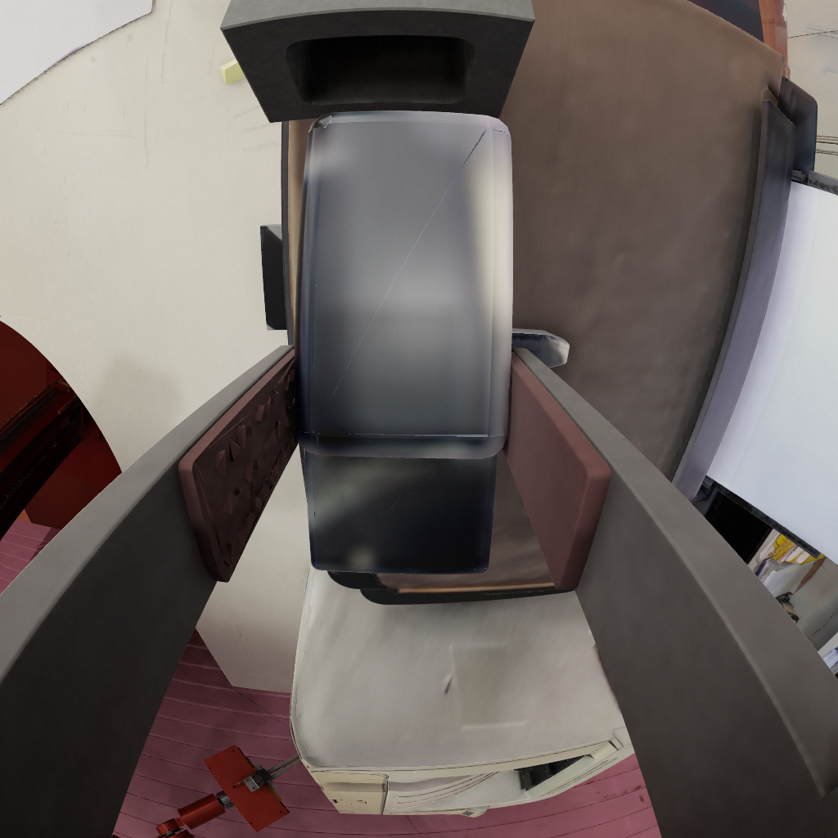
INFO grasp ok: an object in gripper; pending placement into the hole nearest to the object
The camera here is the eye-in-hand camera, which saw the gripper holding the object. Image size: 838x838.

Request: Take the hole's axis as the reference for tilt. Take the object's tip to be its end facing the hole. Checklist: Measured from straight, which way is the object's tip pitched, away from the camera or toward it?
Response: The tip is pitched 5° toward the camera.
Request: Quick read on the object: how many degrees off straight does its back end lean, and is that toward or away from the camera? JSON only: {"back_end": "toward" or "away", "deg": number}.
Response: {"back_end": "away", "deg": 5}
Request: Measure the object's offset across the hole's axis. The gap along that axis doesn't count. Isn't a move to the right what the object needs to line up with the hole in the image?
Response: No
